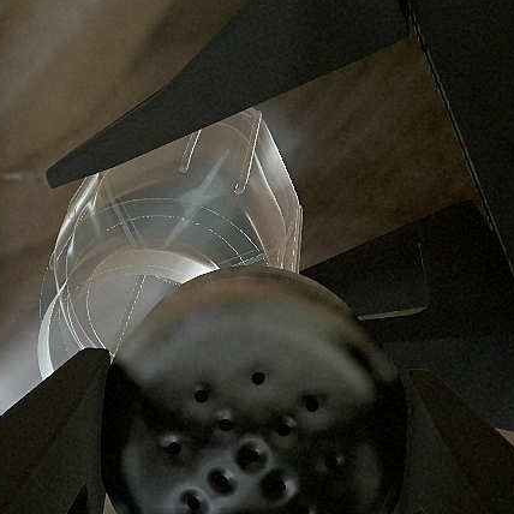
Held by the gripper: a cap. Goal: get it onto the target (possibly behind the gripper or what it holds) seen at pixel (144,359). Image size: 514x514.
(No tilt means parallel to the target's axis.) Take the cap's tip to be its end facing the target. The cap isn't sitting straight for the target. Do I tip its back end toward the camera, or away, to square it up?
Away
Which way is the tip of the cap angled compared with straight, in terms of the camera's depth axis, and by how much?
Away from the camera, 11°
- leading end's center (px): (251, 396)
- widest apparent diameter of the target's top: 219 px
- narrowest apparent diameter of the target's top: 195 px
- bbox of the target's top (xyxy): [37, 257, 252, 455]
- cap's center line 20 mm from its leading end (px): (251, 450)
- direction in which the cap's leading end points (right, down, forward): [0.05, -0.09, 0.99]
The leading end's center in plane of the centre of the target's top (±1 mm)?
no
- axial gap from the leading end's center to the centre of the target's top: 9.7 mm
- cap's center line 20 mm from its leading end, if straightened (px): (246, 485)
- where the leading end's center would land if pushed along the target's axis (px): (252, 363)
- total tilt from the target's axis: 11°
